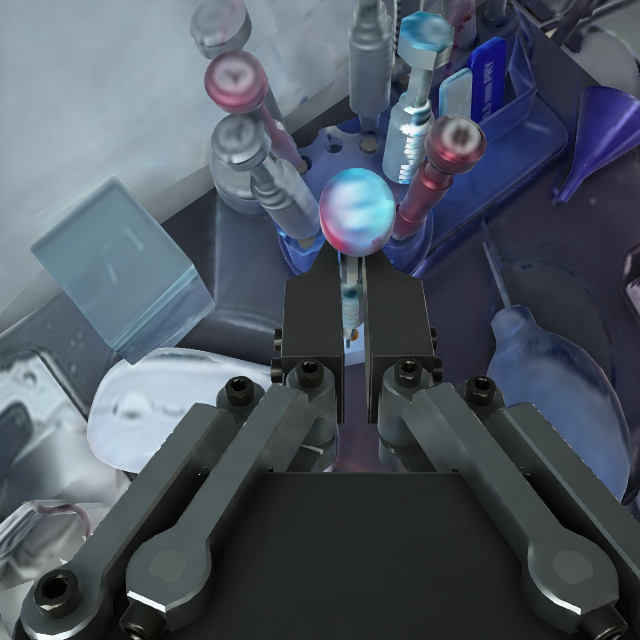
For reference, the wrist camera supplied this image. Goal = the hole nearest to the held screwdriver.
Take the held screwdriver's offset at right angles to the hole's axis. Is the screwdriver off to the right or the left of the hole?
It's off to the left.

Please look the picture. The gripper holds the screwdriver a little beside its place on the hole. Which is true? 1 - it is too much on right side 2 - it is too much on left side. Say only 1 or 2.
2

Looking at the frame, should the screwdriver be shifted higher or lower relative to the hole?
Higher

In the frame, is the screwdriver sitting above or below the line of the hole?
Below
